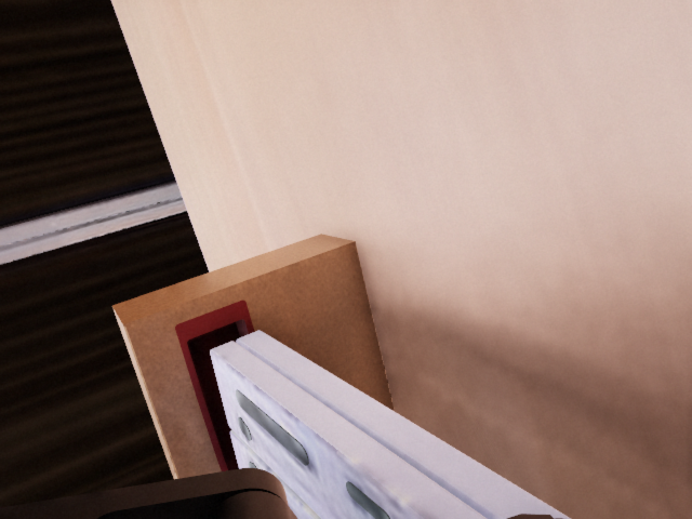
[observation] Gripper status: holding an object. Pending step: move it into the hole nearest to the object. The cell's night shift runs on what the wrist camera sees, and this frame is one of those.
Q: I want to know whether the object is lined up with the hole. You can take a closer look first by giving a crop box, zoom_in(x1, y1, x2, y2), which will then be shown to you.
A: zoom_in(110, 209, 420, 519)
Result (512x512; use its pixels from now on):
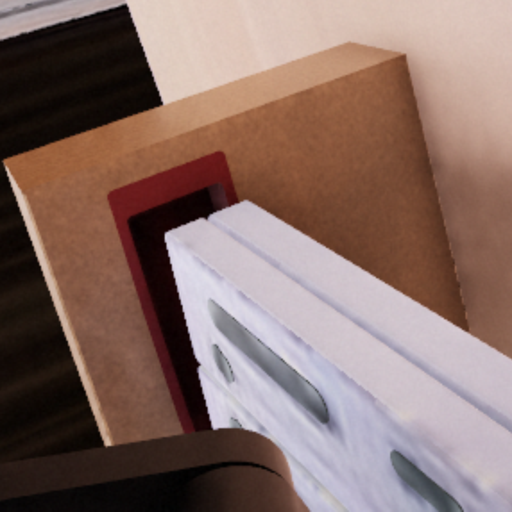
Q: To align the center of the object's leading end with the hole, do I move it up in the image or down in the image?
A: up
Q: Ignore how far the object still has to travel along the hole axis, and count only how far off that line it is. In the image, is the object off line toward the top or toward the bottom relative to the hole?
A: Toward the bottom
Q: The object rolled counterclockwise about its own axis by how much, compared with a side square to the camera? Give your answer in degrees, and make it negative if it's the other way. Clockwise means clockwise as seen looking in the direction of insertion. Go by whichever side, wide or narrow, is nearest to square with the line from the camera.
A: -29
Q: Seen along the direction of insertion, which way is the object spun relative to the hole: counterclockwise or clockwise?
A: It's spun clockwise.
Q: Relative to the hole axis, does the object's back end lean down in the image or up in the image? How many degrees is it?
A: 3 deg down
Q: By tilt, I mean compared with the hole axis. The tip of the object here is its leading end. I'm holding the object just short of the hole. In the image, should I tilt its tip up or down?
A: Down
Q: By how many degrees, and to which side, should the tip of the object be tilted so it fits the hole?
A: 7° to the right
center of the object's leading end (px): [234, 337]
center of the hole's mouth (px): [213, 327]
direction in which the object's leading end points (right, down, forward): [-0.56, -0.17, 0.81]
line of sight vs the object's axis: 35 deg
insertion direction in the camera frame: [-0.47, -0.13, 0.87]
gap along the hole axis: 5.0 mm
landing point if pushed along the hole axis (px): [226, 329]
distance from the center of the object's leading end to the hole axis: 3.1 mm
